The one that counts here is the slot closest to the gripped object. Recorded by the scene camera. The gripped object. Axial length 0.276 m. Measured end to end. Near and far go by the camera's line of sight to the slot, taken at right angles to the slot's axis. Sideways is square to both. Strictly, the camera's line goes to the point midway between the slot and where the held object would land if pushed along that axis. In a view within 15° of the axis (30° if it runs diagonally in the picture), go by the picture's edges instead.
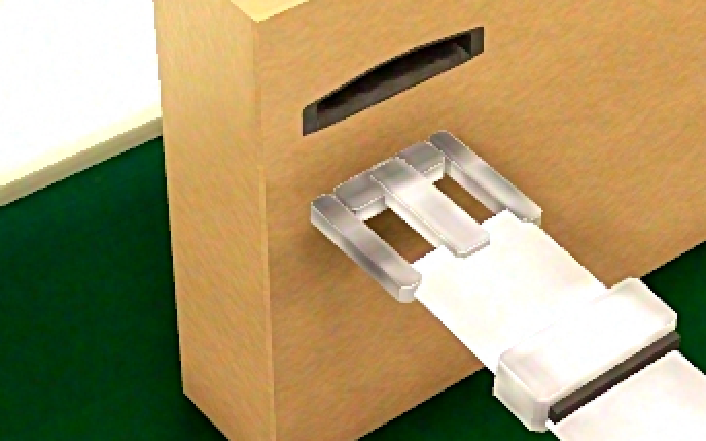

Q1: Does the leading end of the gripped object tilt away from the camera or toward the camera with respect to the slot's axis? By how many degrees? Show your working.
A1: Leading end at [375, 166]
30 mm back along its center line: [542, 322]
If it were straight, that would be at [544, 310]
The difference has a component of 7.6 px away from the camera
At about 4.94 px/mm, that's 7.6 / 4.94 = 1.5 mm
Its rear end leans asin(1.5 / 30) = 3° that way, so its leading end points toward the camera
Answer: 3° toward
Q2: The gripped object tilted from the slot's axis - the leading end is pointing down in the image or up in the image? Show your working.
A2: Leading end at [375, 166]
30 mm back along its center line: [542, 322]
If it were straight, that would be at [544, 310]
The difference has a component of 11.0 px down in the image
At about 9.37 px/mm, that's 11.0 / 9.37 = 1.2 mm
Its rear end leans asin(1.2 / 30) = 2° that way, so its leading end points up in the image
Answer: up
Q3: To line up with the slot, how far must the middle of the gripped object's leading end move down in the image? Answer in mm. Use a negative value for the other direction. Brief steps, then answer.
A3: Leading end at [375, 166], slot at [395, 75]
Gap along the axis ≈ 3.5 mm
Pushed straight in, it lands at [357, 150]
Its miss has a component of 82.1 px down in the image
Scale that way ≈ 8.7 px/mm
Offset = 82.1 / 8.7 = 9.4 mm
Answer: -9.4
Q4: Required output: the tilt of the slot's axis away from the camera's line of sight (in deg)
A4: 51
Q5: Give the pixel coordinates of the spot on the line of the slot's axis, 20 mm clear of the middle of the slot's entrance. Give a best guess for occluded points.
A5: [506, 165]
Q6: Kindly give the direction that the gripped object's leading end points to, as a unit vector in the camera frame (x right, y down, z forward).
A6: [-0.65, -0.54, 0.54]
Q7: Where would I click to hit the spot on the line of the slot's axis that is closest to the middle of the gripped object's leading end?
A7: [414, 90]
